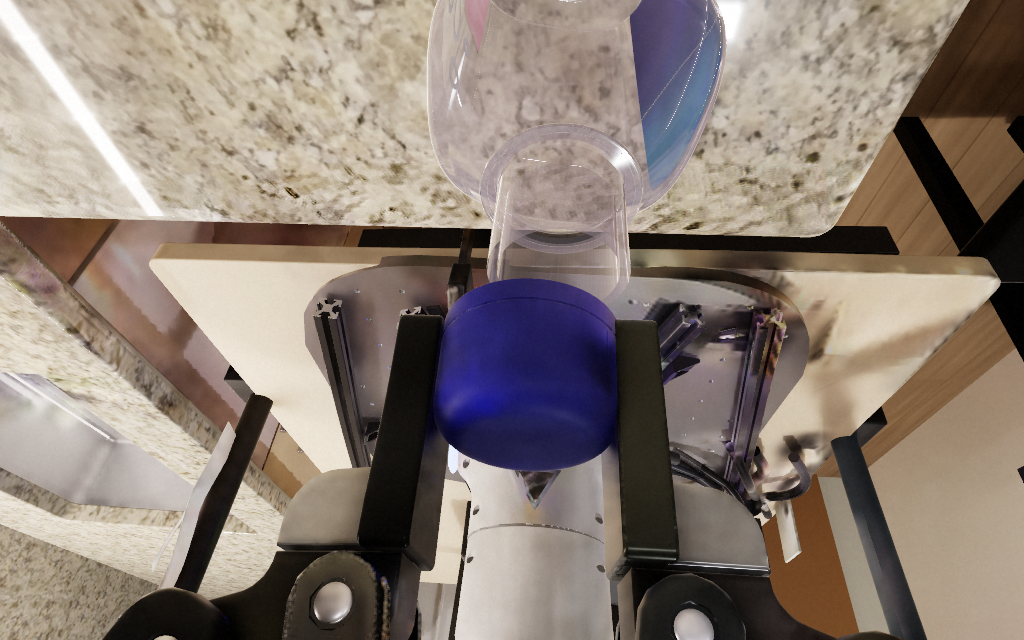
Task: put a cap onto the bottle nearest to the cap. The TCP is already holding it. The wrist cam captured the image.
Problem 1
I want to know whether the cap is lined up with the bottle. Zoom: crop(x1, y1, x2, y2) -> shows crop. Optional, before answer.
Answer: crop(360, 180, 750, 570)
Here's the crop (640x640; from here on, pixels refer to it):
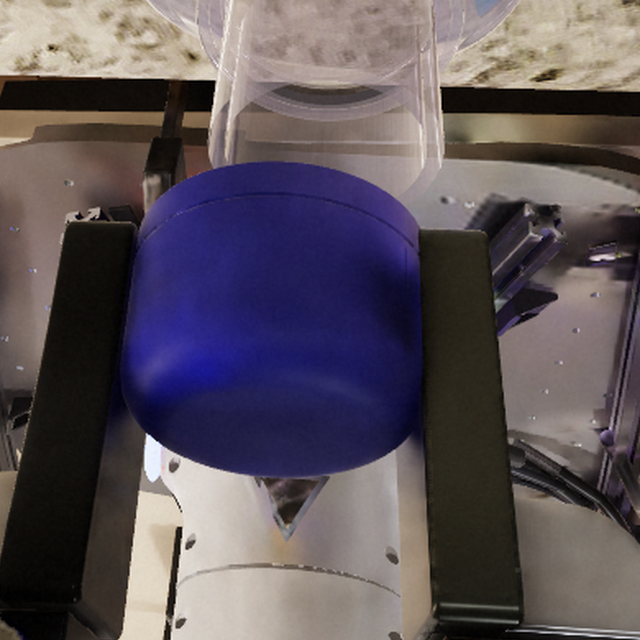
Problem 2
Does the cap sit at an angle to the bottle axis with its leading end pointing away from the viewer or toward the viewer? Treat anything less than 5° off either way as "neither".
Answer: neither
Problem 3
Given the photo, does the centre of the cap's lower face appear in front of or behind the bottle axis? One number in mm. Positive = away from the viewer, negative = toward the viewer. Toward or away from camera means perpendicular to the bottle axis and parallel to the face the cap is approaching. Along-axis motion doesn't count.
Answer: 6.1
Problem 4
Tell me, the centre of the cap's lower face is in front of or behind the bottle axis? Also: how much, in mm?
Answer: Behind, 6.1 mm
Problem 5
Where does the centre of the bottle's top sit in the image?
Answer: (324, 154)
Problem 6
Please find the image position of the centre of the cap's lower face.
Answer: (280, 253)
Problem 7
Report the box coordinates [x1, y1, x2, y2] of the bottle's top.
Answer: [208, 66, 445, 225]
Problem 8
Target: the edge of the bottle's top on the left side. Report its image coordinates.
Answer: (206, 149)
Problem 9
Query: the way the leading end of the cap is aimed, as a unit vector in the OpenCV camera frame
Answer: [0.07, -0.80, 0.60]
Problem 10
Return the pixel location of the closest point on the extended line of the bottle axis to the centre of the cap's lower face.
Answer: (322, 221)
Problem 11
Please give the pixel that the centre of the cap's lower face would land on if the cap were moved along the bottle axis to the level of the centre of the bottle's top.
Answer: (285, 189)
